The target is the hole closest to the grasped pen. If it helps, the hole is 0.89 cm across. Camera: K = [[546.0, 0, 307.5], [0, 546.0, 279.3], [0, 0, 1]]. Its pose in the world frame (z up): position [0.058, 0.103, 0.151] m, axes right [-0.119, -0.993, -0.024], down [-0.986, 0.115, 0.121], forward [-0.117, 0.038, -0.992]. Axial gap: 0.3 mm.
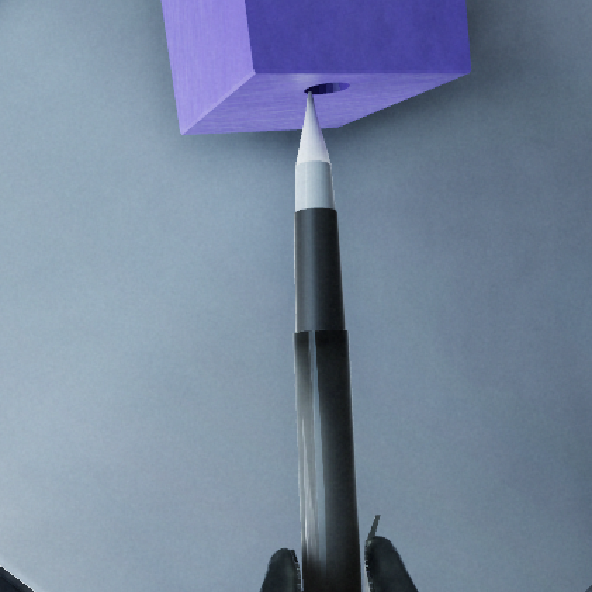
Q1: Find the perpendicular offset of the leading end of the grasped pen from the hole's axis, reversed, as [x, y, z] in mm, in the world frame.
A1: [0.0, -3.3, 0.2]
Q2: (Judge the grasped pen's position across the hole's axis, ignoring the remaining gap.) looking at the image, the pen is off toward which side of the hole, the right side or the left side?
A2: the left side
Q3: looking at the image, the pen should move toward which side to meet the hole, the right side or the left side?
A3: the right side
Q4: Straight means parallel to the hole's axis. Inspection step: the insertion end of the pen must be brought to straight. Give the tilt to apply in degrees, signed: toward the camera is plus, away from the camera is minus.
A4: 16°
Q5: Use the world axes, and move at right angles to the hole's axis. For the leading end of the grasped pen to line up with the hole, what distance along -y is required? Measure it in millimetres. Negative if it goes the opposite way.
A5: 3.3
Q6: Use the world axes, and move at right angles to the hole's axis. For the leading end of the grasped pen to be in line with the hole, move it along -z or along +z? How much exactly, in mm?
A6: 0.2 mm +z
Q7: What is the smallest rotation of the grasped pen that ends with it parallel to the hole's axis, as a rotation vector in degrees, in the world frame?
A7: [0, -16, 4]
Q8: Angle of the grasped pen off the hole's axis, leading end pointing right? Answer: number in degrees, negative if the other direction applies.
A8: 4
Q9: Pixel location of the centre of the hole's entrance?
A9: (326, 88)
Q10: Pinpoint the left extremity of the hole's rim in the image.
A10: (303, 91)
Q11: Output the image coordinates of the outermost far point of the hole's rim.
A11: (327, 93)
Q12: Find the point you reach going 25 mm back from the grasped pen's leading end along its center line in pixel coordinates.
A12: (315, 218)
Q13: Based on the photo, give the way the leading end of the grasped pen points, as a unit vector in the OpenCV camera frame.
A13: [-0.04, -0.99, 0.16]
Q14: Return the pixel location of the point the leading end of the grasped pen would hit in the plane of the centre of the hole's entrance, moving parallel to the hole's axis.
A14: (309, 91)
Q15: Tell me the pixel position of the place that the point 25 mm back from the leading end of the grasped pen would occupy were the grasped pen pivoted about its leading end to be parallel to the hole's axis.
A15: (325, 222)
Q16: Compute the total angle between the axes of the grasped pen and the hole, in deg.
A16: 16
